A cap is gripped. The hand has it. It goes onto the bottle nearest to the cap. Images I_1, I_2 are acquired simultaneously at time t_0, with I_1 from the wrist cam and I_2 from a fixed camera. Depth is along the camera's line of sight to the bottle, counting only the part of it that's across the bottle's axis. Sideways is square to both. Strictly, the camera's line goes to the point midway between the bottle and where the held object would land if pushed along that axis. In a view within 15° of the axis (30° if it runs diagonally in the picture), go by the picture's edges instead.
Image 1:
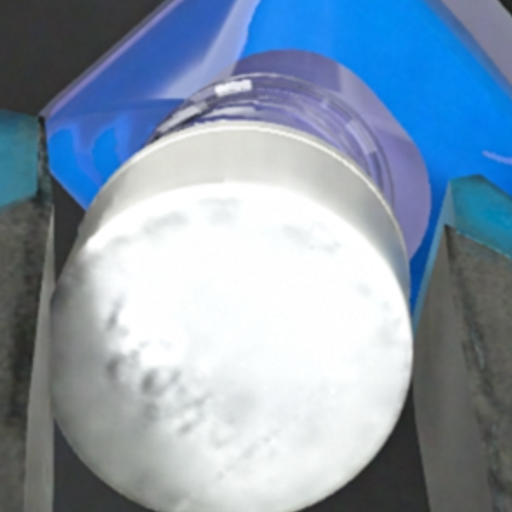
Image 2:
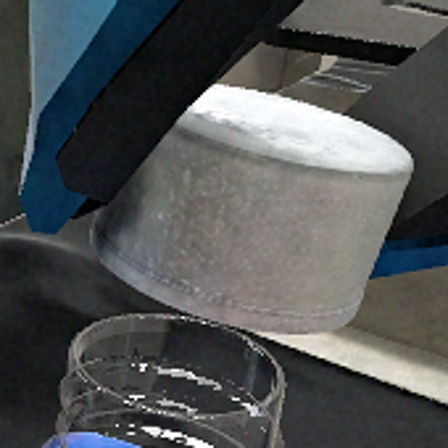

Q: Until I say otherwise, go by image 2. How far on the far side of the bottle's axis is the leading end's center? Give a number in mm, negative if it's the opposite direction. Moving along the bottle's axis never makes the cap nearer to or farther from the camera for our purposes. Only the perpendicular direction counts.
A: 2
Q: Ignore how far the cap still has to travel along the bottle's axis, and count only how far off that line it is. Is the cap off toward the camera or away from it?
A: away
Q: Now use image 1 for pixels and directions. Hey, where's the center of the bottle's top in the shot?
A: (234, 237)
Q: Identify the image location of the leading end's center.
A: (241, 280)
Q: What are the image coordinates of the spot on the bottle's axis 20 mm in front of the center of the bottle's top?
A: (202, 285)
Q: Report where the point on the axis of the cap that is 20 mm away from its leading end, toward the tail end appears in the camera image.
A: (229, 349)
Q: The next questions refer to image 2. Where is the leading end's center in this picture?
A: (218, 265)
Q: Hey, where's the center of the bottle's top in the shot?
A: (174, 358)
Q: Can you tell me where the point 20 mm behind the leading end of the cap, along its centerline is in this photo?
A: (262, 144)
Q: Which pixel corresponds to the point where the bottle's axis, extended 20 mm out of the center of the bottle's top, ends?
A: (195, 248)
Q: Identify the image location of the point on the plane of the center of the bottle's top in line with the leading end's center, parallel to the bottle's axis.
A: (199, 357)
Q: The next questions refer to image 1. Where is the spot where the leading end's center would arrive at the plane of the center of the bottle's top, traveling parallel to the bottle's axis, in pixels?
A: (265, 240)
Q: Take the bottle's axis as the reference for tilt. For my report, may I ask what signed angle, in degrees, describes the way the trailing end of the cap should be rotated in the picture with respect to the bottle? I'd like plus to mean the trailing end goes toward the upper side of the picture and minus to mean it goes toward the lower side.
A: +3°
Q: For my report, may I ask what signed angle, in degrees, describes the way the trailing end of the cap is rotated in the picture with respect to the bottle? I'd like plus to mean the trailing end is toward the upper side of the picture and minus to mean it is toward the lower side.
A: -3°
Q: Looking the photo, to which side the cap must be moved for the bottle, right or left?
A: Left
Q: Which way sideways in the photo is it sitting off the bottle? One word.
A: right
